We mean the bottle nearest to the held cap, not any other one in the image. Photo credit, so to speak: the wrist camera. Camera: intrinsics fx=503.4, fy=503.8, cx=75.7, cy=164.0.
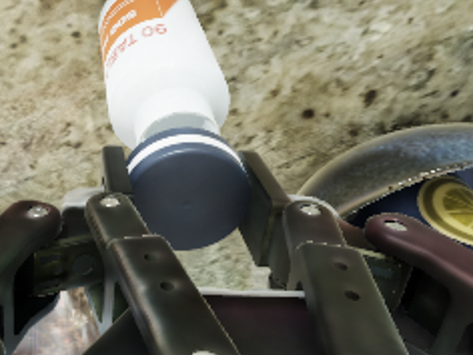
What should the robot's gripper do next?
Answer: Tilt the held cap's tail end 9.7° away from the camera, pivoting on its leading end. Shift the held cap 2.7 mm right and 10.3 mm away from the camera. Then guide it straight on.
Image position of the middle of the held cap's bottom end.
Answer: (180, 178)
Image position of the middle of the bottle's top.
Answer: (178, 144)
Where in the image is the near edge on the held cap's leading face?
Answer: (166, 128)
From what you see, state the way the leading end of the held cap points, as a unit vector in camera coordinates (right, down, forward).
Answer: [0.03, -0.54, 0.84]
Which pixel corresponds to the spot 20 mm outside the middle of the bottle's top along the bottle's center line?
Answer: (188, 180)
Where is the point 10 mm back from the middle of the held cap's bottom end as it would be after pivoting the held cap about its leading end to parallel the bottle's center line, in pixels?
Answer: (185, 200)
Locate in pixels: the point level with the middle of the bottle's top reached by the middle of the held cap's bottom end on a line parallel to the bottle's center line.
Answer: (166, 126)
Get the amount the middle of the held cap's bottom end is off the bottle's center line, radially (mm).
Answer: 10.6 mm
